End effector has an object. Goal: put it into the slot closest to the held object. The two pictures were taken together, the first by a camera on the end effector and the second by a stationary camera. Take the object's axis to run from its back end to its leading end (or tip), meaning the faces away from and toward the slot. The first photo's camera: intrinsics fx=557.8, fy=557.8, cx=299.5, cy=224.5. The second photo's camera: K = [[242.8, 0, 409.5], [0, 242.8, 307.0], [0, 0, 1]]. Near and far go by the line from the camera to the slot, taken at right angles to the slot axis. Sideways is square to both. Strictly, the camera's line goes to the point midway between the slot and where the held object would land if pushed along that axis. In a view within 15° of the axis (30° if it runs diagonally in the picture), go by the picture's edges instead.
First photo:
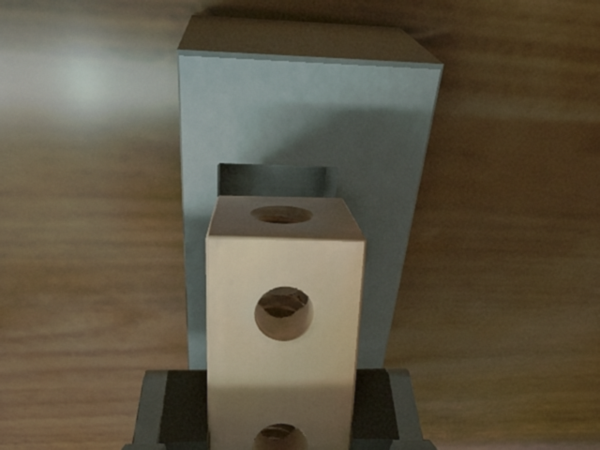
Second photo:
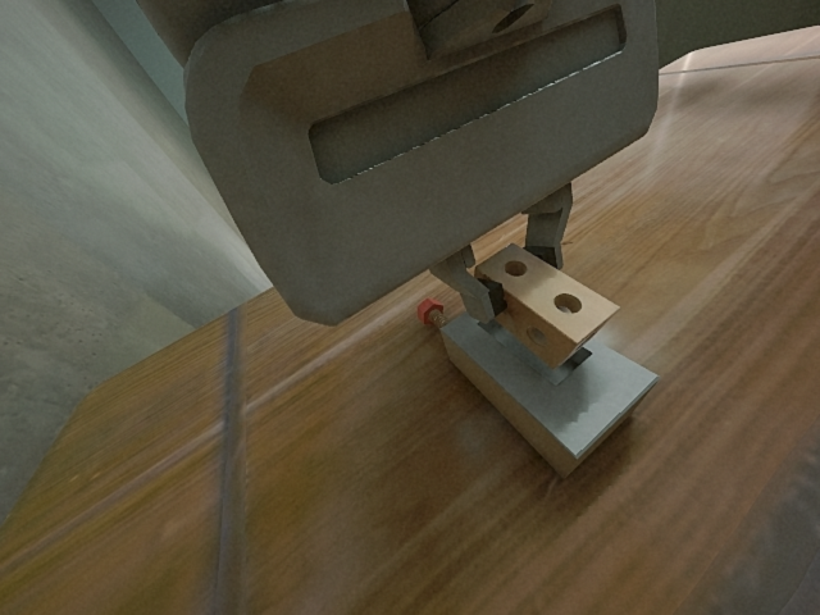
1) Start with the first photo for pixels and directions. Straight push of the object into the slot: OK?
Not yet. Tilt the object's back end 13 degrees away from the camera, pivoting on its leading end. Shift the object 1.9 mm toward the camera. Then slide it straight in.

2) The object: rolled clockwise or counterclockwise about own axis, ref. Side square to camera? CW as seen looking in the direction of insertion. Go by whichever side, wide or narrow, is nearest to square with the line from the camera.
Clockwise

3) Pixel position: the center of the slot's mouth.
(272, 267)

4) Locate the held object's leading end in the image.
(277, 314)

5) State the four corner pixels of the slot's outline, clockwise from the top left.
(217, 163), (339, 166), (317, 351), (217, 352)

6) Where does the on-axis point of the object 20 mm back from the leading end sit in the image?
(280, 356)

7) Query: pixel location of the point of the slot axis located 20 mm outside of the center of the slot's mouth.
(276, 314)

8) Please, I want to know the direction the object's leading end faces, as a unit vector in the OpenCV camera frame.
[-0.07, -0.30, 0.95]

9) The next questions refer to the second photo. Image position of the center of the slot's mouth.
(527, 336)

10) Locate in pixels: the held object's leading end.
(525, 317)

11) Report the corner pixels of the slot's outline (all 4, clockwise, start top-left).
(476, 323), (507, 301), (593, 353), (555, 385)

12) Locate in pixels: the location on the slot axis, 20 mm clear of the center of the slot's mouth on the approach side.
(528, 316)

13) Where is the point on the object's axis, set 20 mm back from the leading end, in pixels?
(534, 296)

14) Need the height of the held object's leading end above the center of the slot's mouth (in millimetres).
17.7

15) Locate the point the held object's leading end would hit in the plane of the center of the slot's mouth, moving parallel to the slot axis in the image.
(524, 335)

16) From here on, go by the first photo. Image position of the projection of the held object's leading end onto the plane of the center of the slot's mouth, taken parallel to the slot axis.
(273, 273)

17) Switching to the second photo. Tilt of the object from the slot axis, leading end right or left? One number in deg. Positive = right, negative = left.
-11

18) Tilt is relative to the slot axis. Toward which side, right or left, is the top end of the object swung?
right
